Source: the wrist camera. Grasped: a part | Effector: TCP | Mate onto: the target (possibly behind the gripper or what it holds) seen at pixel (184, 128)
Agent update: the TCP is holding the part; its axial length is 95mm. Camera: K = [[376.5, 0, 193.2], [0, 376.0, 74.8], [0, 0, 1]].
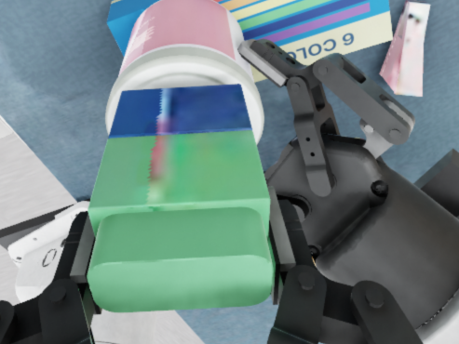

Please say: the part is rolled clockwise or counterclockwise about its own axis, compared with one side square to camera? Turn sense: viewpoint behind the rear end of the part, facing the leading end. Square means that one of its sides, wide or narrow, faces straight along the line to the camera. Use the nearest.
counterclockwise
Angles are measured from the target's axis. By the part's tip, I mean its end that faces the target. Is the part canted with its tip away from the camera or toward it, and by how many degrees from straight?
Tip away from the camera, 3°
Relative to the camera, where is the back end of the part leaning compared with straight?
Toward the camera
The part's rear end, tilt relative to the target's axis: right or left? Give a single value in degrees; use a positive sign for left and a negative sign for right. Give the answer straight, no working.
-1
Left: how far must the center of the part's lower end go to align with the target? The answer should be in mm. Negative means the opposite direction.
0.3
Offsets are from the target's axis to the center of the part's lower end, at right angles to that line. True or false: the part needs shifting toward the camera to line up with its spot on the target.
False
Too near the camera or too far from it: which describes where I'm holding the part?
Too near the camera.
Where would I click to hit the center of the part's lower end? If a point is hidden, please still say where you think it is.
(185, 134)
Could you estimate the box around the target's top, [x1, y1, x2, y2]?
[106, 60, 263, 182]
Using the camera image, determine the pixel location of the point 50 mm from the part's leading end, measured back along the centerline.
(185, 206)
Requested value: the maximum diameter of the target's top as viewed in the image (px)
157 px
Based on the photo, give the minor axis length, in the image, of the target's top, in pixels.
122 px
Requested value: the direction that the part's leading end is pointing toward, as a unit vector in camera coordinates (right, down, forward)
[-0.02, -0.49, 0.87]
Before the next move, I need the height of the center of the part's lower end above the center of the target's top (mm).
15.5 mm
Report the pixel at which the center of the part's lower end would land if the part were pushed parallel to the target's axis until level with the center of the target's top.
(185, 116)
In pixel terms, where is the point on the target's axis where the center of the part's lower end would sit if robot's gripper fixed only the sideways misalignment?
(184, 146)
